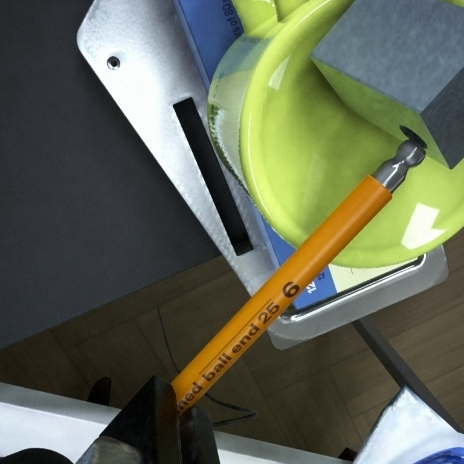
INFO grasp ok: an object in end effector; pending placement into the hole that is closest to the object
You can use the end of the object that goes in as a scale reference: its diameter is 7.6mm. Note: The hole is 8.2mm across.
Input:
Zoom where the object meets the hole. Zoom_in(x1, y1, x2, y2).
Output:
zoom_in(314, 100, 464, 250)
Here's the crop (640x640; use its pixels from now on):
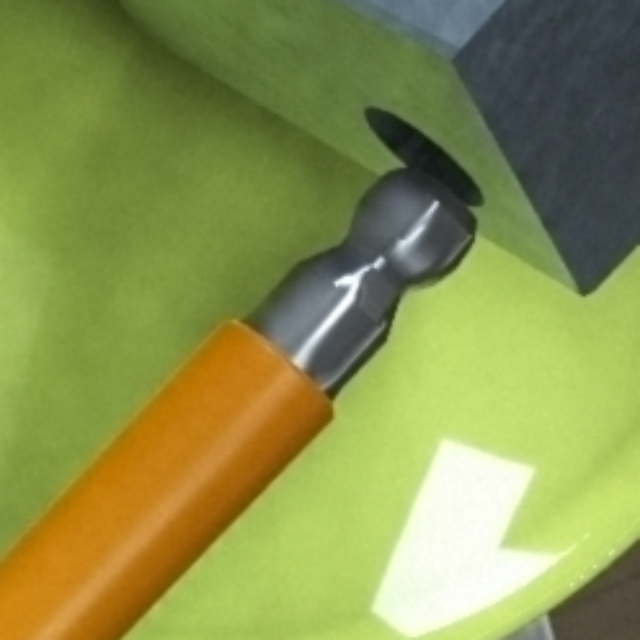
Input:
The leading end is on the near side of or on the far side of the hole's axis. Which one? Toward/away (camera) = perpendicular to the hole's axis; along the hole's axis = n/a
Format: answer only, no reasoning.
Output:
Near side
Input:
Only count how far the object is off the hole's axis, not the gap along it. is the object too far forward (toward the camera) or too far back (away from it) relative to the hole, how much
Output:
too far forward, 6.9 mm
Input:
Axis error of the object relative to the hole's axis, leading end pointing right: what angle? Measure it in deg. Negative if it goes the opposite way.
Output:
1
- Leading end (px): (443, 195)
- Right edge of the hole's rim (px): (482, 206)
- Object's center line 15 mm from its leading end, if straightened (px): (239, 415)
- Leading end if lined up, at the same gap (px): (392, 191)
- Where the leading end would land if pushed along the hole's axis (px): (477, 159)
